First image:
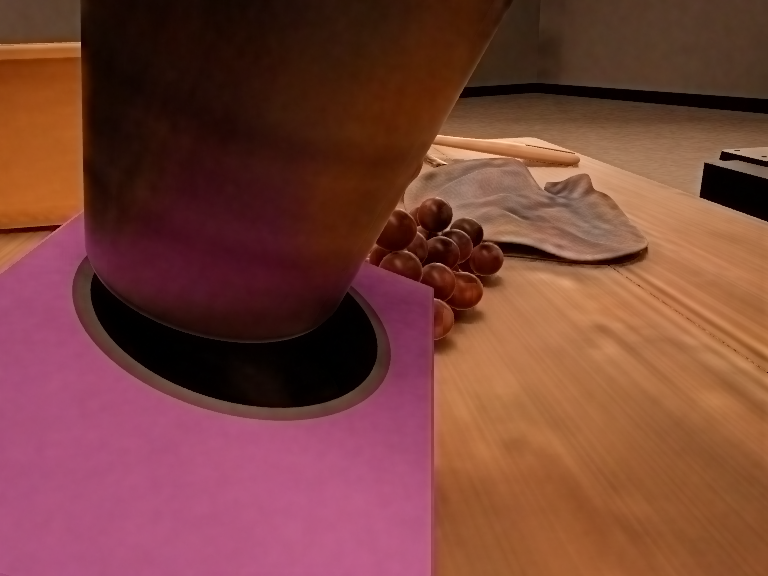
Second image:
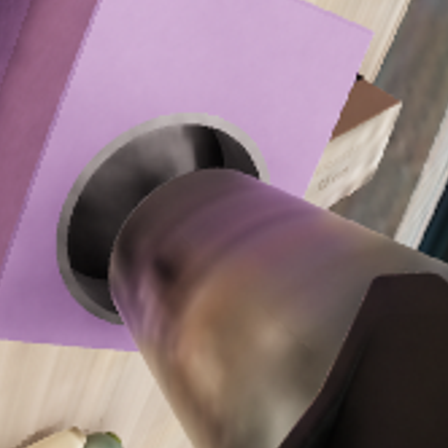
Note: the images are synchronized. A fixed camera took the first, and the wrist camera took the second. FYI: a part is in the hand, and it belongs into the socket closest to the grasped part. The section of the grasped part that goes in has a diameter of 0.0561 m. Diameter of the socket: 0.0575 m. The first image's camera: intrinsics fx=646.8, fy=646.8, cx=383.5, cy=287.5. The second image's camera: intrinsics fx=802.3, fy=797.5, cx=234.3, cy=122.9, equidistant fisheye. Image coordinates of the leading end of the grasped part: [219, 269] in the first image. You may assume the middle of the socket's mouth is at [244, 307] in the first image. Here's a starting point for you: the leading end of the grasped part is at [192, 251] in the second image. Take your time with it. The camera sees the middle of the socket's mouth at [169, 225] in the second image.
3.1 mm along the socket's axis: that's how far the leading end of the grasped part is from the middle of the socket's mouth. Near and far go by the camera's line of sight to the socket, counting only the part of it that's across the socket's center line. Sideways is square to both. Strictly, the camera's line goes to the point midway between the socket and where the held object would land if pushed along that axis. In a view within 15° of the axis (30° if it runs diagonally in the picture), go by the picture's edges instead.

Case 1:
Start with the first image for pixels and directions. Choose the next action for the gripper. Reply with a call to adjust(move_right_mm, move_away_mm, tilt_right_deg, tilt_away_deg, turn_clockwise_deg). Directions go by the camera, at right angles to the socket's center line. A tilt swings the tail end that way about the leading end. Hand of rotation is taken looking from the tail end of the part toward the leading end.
adjust(7.1, -6.0, 1, 0, 0)
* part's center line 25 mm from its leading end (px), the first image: [248, 159]
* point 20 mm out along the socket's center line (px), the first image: [272, 222]
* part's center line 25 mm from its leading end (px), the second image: [241, 297]
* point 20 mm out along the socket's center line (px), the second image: [206, 261]
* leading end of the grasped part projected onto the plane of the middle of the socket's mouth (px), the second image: [186, 246]
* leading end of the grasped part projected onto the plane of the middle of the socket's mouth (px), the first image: [215, 282]
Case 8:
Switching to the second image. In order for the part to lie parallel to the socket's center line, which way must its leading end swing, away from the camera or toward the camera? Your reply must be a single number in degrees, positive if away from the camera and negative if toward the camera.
1
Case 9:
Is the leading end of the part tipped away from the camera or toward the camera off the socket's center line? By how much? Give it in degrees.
toward, 1 degree
